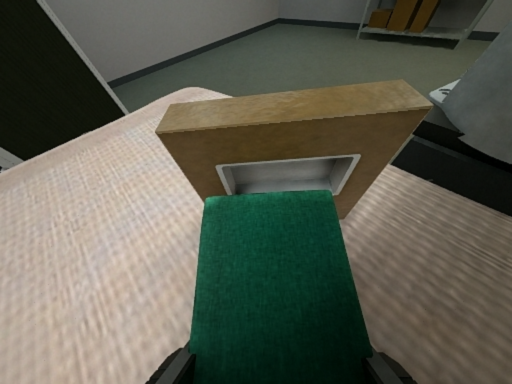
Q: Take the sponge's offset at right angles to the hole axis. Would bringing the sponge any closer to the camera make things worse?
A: No
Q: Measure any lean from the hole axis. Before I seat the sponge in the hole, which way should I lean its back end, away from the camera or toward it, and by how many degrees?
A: Toward the camera, by 6.4 degrees.
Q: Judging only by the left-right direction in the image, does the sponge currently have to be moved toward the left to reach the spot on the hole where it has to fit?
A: No
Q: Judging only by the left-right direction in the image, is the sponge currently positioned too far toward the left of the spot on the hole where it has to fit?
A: Yes
